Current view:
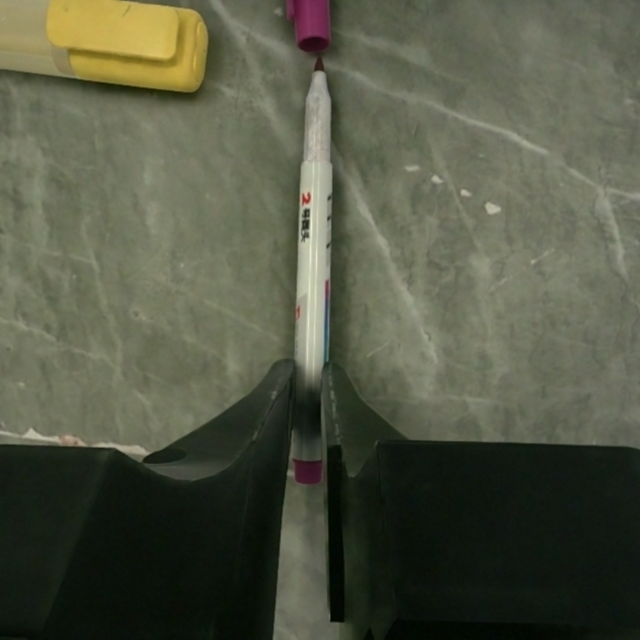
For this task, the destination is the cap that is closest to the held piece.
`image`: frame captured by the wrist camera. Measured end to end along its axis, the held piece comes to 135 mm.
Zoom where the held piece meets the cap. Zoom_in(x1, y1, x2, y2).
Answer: zoom_in(250, 10, 400, 160)
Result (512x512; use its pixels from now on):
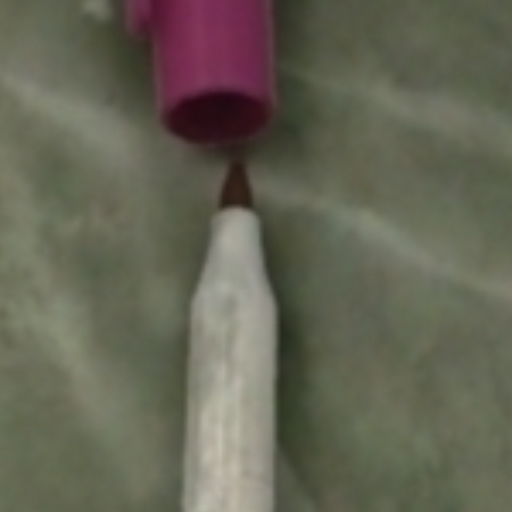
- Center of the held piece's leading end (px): (237, 162)
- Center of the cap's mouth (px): (217, 117)
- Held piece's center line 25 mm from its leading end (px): (230, 423)
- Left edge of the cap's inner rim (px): (167, 121)
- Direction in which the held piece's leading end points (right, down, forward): [0.03, -1.00, 0.03]
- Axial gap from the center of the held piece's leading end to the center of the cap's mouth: 3.4 mm
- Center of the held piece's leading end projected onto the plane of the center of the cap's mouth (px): (235, 125)
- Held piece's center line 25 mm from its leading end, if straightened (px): (254, 434)

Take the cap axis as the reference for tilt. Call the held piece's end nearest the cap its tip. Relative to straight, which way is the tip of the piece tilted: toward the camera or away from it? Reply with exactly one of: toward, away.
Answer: away

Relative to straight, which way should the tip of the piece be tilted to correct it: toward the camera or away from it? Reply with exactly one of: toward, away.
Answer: toward

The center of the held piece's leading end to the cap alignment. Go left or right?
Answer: Left

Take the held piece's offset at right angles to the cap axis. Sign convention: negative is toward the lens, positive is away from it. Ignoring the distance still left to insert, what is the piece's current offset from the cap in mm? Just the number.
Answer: 1.7

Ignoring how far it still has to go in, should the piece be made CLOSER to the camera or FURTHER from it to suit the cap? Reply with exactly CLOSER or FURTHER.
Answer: CLOSER
